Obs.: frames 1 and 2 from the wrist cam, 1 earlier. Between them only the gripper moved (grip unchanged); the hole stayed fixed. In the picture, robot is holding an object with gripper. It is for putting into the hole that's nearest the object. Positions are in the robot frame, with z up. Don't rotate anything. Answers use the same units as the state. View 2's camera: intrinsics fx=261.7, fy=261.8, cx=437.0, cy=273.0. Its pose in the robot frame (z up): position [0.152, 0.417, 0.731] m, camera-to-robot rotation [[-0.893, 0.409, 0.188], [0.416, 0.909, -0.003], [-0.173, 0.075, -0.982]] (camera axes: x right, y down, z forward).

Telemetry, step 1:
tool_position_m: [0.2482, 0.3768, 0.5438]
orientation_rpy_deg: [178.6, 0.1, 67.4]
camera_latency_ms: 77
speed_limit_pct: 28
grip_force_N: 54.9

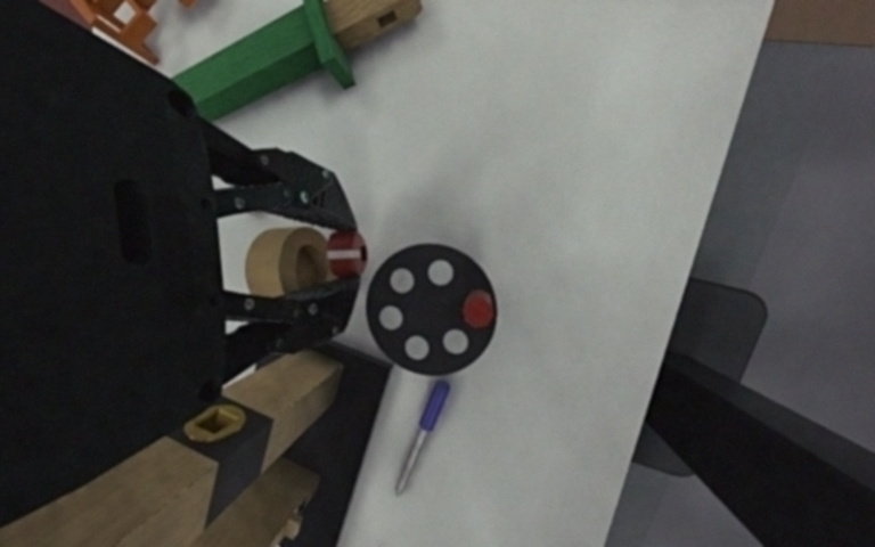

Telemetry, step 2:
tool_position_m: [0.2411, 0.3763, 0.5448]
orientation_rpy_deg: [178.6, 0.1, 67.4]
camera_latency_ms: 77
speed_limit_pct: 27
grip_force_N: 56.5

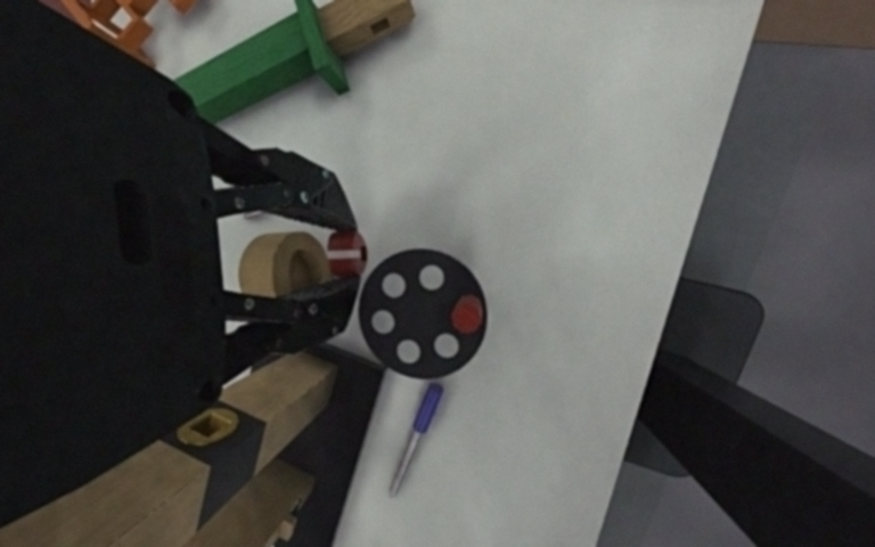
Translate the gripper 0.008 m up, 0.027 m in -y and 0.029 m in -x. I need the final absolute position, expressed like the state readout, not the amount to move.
[0.2121, 0.3493, 0.5528]

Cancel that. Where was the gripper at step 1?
[0.2482, 0.3768, 0.5438]

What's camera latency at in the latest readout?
77 ms

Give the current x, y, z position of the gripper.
[0.2411, 0.3763, 0.5448]
